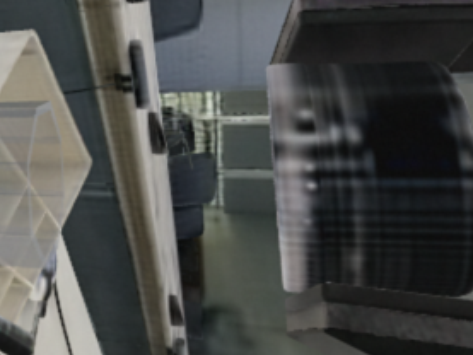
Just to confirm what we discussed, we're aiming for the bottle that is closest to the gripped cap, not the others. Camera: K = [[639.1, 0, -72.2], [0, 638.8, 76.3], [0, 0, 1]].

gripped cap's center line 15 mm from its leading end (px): (402, 175)
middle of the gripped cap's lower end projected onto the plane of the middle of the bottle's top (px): (52, 171)
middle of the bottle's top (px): (47, 181)
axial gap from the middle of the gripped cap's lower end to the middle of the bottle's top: 32.0 mm
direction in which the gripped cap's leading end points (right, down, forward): [-0.89, 0.07, 0.46]

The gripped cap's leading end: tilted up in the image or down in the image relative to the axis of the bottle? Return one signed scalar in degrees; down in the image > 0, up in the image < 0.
1
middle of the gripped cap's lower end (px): (274, 175)

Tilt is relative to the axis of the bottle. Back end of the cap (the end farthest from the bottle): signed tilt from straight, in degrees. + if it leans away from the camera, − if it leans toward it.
-5°

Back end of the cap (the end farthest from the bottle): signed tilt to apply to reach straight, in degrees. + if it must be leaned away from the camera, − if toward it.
5°

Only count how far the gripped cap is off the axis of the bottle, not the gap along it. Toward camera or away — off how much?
3.6 mm away from the camera.
